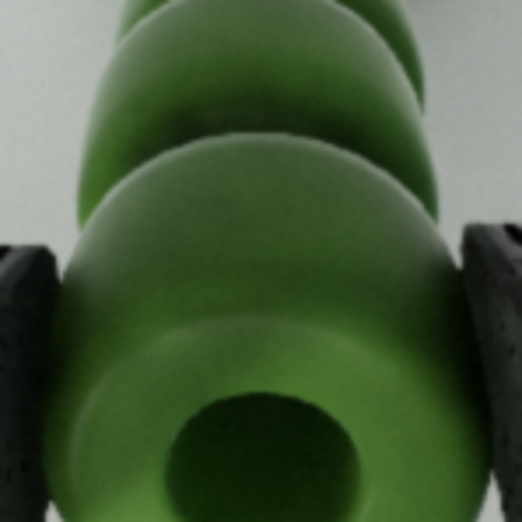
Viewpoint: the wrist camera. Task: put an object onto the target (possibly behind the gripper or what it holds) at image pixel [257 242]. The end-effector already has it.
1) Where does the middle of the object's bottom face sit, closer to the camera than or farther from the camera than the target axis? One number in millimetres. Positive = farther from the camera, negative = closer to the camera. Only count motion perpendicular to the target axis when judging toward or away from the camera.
-0.2

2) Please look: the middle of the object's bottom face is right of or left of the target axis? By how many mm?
0.0 mm

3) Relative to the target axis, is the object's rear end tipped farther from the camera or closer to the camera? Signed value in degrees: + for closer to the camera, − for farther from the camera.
0.0
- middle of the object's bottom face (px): (260, 289)

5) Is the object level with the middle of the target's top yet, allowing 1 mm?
no
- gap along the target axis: 6.3 mm
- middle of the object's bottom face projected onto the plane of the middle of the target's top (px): (258, 239)
